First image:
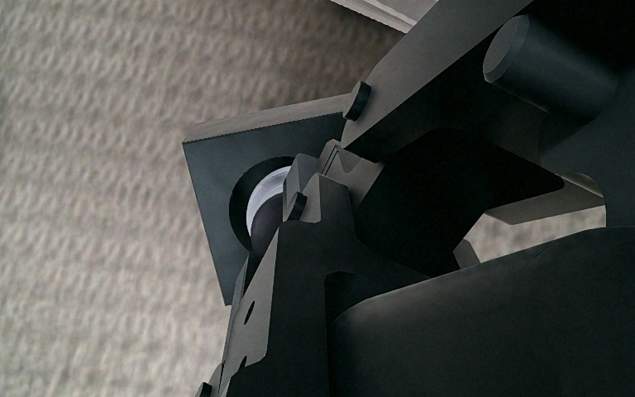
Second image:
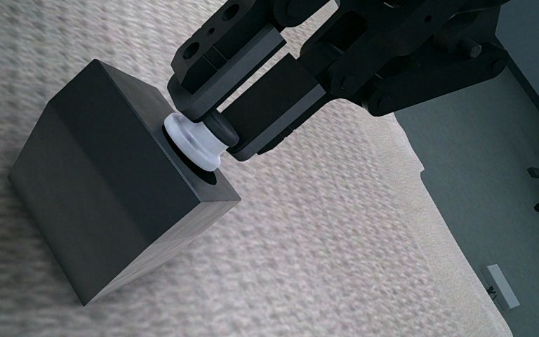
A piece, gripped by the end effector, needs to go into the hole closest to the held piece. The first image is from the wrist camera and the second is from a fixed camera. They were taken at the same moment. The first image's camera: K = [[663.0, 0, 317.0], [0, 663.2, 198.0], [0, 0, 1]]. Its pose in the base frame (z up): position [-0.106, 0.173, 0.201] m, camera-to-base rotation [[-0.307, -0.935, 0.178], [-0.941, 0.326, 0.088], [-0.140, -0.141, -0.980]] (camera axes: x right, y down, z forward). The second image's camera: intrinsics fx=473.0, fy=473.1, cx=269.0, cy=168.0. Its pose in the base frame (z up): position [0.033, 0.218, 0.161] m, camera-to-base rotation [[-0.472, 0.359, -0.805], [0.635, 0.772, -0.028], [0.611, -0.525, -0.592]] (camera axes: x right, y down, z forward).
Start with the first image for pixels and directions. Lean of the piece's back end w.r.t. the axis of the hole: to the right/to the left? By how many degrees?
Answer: 1 degree right
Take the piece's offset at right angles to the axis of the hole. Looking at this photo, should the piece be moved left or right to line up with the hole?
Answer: It should be moved left.
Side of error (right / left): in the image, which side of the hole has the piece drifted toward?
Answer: Right
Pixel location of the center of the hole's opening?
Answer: (286,211)
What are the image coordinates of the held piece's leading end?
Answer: (298,213)
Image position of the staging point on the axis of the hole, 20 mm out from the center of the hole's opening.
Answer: (283,246)
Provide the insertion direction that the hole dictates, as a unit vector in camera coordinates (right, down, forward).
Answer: [-0.02, -0.32, 0.95]
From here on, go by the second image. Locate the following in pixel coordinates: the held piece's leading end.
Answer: (188,146)
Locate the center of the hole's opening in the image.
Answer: (190,154)
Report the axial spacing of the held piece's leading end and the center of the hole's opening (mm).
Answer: 0.9
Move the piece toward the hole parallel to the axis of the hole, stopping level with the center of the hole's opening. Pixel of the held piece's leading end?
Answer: (186,148)
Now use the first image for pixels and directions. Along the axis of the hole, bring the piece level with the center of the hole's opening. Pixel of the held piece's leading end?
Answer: (298,212)
